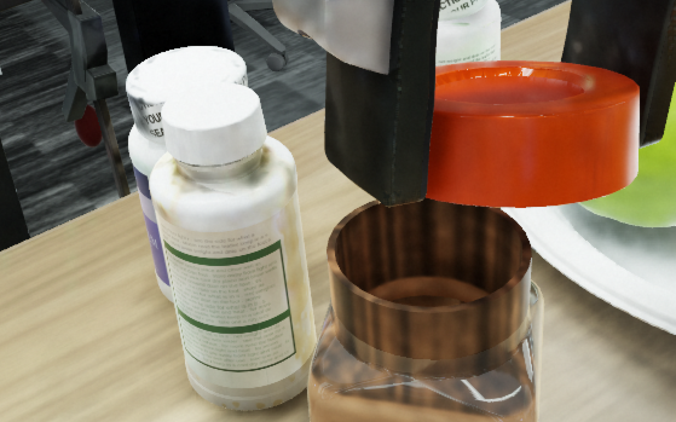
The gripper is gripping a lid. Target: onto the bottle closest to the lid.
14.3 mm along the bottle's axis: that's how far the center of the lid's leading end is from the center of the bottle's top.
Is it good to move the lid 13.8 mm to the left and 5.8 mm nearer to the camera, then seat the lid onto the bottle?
No. Tilt the lid's top 14.6 degrees nearer to the camera, pivoting on its lower end. Then make that move, and slide it straight on.
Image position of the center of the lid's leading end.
[502, 165]
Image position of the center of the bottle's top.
[426, 246]
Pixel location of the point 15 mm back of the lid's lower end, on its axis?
[503, 85]
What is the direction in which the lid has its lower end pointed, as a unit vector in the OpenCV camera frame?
[0.08, 0.96, 0.28]
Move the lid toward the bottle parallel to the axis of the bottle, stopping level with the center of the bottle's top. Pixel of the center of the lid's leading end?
[501, 229]
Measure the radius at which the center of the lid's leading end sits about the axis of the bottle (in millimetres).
14.9 mm
